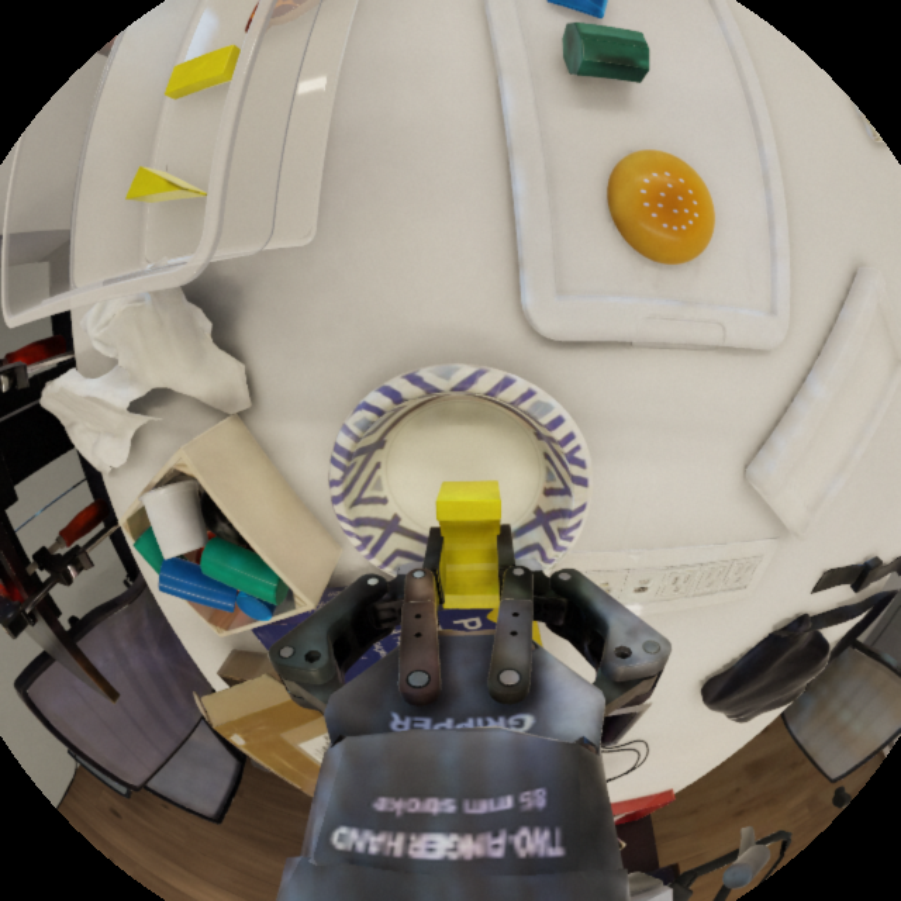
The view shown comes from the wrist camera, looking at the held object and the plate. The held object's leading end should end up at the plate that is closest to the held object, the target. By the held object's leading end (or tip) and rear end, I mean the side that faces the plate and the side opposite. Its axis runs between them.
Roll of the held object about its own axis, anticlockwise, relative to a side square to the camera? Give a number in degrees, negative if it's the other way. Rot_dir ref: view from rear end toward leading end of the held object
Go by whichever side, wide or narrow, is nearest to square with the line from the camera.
5

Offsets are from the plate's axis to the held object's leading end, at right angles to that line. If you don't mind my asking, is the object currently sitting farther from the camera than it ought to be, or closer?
farther

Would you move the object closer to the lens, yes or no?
Yes

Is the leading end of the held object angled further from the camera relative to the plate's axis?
yes

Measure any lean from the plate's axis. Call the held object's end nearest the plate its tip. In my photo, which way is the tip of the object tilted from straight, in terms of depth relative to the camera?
Away from the camera

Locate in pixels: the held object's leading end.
(471, 532)

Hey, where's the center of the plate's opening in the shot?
(459, 506)

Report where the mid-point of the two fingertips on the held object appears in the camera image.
(471, 544)

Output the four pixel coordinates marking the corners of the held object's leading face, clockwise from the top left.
(441, 481), (498, 479), (498, 578), (447, 578)

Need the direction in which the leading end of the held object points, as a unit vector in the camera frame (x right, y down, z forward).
[0.08, -0.23, 0.97]

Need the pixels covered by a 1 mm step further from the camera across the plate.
1.5

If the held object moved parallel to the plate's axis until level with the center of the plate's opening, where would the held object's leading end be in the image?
(472, 521)
